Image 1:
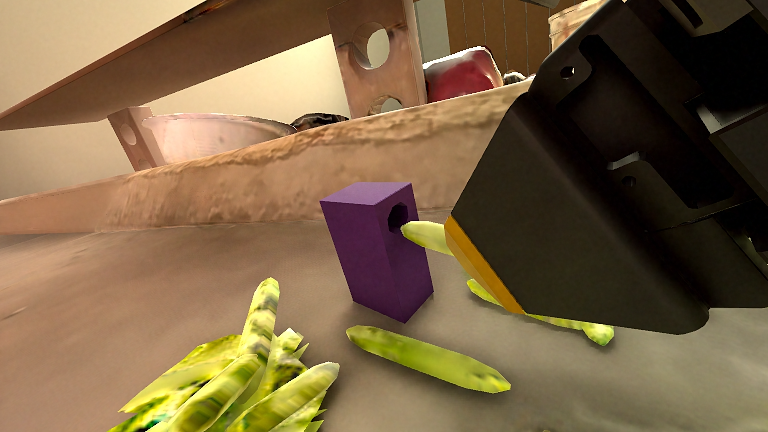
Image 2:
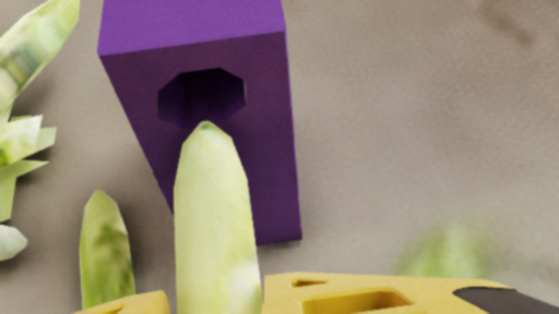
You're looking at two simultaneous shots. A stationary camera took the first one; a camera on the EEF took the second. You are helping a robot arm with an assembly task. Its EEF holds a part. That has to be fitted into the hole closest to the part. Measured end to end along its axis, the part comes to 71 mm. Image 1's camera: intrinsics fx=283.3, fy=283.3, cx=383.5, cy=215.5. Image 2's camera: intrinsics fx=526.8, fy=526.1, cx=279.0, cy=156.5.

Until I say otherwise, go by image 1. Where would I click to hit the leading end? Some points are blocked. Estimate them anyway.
[401, 227]
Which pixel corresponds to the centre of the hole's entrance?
[398, 218]
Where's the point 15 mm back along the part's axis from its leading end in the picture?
[426, 234]
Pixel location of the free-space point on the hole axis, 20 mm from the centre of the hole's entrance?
[430, 221]
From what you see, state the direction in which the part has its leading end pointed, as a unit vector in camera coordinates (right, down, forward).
[-0.76, -0.19, 0.62]
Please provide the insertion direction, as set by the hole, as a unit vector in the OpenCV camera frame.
[-0.73, -0.08, 0.68]
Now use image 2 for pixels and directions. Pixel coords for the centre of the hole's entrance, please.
[201, 100]
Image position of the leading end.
[205, 123]
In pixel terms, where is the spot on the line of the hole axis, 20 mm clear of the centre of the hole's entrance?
[204, 191]
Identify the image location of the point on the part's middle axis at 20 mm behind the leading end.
[212, 220]
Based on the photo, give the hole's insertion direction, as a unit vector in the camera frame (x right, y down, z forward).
[-0.12, -0.79, 0.60]
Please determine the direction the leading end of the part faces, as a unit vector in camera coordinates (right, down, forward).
[-0.13, -0.86, 0.50]
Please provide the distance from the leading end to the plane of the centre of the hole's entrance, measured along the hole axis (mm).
1 mm
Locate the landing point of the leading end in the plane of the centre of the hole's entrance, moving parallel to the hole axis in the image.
[204, 119]
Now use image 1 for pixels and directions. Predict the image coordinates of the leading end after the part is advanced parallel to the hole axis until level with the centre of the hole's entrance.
[400, 227]
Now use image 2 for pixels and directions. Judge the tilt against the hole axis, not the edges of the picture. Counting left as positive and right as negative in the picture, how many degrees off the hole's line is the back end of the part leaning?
-1.6°
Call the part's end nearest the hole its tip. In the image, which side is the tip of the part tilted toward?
Left
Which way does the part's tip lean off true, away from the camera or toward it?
Toward
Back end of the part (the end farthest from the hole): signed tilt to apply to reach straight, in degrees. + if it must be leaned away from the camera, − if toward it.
-6.5°
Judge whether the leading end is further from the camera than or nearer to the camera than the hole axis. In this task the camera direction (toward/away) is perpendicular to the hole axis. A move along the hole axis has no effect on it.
Further
